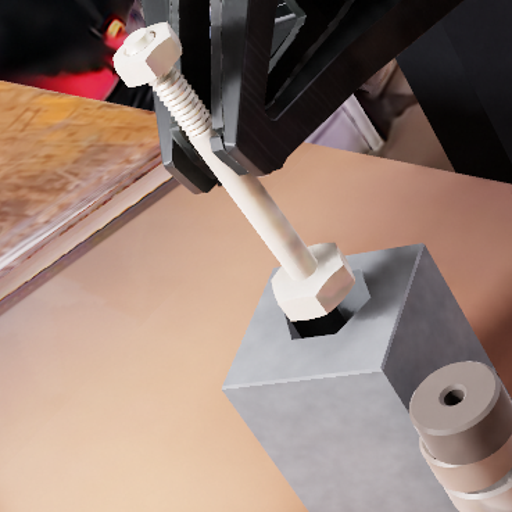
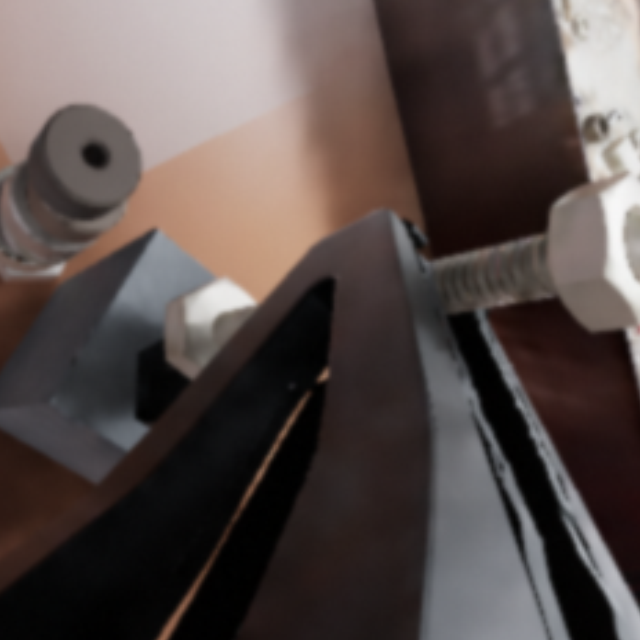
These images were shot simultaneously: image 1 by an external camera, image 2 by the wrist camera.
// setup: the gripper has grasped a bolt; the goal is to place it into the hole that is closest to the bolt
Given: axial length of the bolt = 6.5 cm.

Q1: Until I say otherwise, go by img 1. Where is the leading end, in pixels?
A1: [321, 292]

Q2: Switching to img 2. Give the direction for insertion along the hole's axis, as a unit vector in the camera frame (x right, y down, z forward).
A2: [-0.55, 0.09, 0.83]

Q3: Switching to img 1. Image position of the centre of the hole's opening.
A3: [326, 303]

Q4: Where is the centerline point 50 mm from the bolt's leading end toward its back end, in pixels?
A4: [183, 103]

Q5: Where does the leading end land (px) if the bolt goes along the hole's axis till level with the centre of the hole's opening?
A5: [339, 321]

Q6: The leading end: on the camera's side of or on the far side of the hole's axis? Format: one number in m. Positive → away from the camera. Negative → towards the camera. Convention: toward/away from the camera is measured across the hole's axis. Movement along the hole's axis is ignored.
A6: -0.0077

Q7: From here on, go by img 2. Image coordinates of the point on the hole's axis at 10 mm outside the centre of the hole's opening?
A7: [216, 383]

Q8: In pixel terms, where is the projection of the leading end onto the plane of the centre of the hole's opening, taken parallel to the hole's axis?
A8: [179, 342]

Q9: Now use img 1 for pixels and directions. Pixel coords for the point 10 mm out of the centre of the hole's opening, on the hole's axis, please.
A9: [304, 269]

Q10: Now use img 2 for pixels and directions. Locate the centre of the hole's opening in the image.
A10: [185, 387]

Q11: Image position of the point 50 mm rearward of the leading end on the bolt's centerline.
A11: [487, 277]

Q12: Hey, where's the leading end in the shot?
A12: [204, 335]
